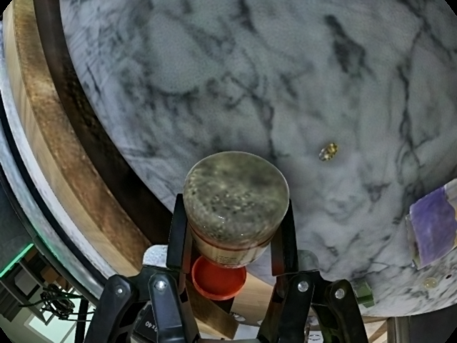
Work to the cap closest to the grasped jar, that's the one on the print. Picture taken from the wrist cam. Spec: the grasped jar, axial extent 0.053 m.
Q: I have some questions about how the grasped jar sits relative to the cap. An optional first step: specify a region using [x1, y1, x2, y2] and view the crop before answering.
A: [110, 103, 350, 343]
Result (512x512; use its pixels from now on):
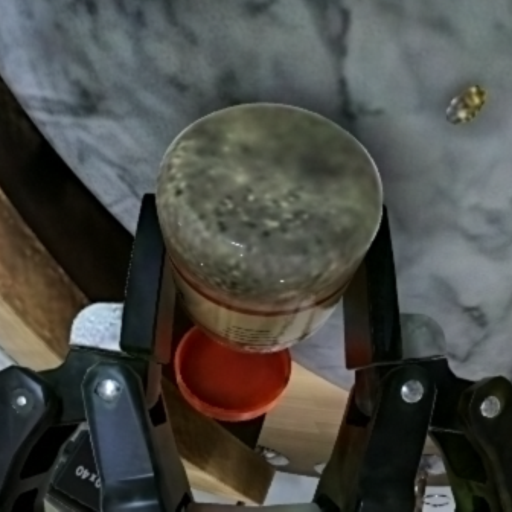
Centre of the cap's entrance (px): (233, 361)
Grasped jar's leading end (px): (255, 289)
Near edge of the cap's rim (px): (228, 410)
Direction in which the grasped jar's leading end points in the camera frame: [-0.06, 0.71, 0.70]
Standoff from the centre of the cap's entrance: 43.5 mm
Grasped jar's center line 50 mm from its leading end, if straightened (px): (271, 143)
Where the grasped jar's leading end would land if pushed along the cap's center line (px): (247, 358)
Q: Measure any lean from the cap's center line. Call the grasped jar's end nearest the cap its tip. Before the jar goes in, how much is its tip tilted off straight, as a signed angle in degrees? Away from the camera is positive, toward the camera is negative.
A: +12°
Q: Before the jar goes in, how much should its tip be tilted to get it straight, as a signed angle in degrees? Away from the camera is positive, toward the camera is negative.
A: -12°
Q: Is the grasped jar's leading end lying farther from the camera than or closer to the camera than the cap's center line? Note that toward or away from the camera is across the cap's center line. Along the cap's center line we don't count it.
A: Farther
